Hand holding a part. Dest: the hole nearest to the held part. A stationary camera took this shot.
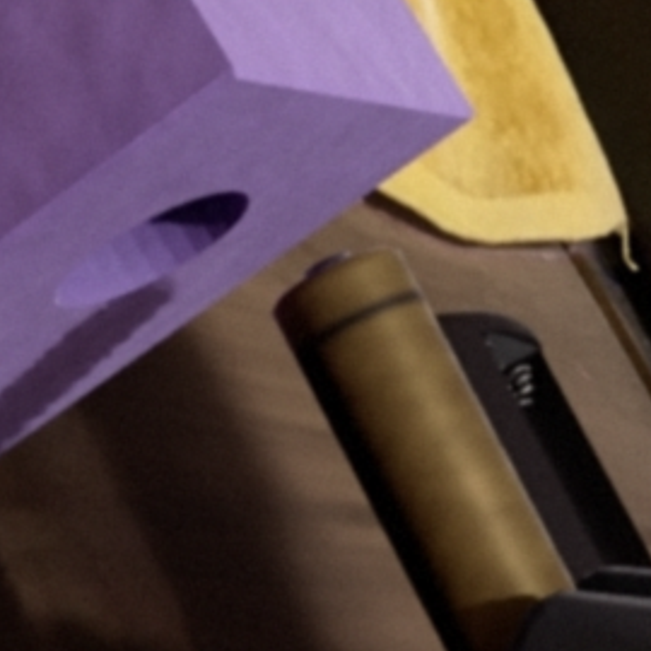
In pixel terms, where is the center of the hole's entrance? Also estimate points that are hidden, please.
[154, 250]

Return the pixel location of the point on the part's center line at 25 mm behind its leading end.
[483, 566]

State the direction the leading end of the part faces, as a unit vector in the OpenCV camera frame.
[-0.47, -0.88, 0.08]

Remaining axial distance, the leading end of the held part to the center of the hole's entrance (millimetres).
7.6 mm

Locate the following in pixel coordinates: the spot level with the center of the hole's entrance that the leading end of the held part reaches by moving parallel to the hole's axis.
[273, 177]

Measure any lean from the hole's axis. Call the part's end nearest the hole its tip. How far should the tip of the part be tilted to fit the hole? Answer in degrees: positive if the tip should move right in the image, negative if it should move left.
-4°

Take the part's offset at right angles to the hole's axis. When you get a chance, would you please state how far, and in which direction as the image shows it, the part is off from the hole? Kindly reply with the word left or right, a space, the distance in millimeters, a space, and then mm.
right 10.1 mm

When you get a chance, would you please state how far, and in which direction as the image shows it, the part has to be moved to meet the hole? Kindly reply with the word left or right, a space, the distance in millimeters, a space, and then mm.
left 10.1 mm

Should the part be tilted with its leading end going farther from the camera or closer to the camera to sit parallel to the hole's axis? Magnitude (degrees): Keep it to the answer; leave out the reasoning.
Farther, 1 degree

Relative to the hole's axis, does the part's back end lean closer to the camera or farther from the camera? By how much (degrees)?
Farther, 1 degree

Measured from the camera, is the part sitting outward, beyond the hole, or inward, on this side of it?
Inward

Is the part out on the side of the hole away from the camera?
No

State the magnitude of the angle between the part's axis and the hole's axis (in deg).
4 degrees
